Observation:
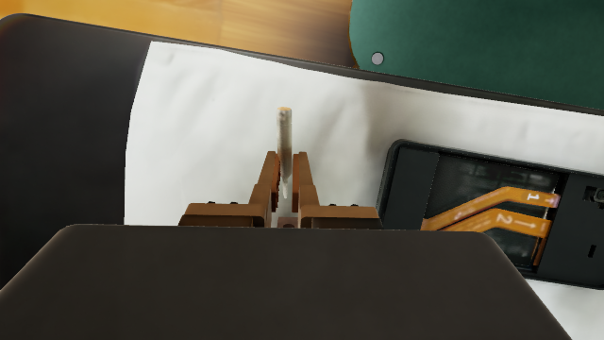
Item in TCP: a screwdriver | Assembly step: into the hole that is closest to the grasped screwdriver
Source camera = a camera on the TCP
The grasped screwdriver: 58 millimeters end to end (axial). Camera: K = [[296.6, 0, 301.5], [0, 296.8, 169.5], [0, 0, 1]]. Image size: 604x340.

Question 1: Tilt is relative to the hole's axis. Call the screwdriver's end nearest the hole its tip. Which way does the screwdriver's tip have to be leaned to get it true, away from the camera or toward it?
Toward

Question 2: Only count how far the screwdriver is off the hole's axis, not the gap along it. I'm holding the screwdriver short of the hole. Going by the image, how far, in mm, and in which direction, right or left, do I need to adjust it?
1.8 mm, right

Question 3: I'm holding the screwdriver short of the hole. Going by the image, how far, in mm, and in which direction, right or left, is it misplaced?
1.8 mm, left

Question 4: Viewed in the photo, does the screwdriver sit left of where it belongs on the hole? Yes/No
Yes
